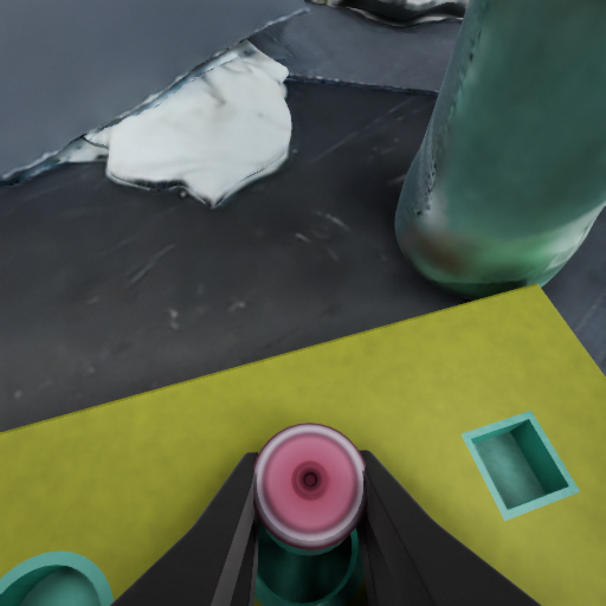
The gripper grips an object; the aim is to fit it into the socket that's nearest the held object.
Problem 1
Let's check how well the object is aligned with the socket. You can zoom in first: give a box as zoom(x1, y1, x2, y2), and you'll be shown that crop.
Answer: zoom(140, 326, 420, 606)
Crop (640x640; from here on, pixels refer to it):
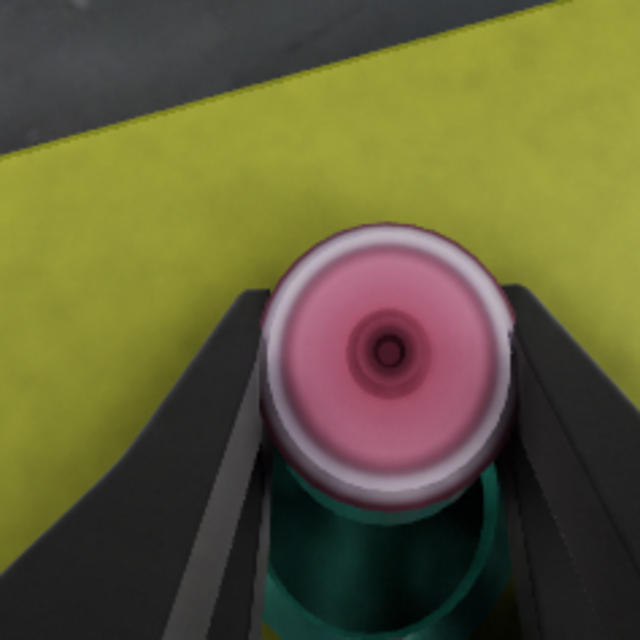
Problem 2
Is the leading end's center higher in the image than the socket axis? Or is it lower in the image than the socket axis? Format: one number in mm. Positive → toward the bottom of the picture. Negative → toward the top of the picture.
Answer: -9.4
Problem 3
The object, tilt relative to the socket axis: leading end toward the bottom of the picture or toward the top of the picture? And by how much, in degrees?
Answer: 1 deg down
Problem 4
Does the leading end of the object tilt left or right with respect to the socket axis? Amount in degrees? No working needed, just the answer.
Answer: 1 deg right
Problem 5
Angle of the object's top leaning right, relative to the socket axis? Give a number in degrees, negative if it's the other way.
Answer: -1
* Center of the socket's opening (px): [374, 489]
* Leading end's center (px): [384, 390]
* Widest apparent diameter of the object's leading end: 252 px
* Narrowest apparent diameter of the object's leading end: 232 px
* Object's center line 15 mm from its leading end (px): [388, 363]
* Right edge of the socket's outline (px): [498, 489]
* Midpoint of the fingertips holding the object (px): [383, 331]
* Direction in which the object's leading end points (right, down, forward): [-0.01, 0.55, 0.84]
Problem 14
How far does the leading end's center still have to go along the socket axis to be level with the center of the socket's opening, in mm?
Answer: Hard to tell from nearly end-on: about 0 to 11 mm. A side view would settle it.
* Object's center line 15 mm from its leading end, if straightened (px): [390, 367]
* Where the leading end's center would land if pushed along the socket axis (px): [384, 394]
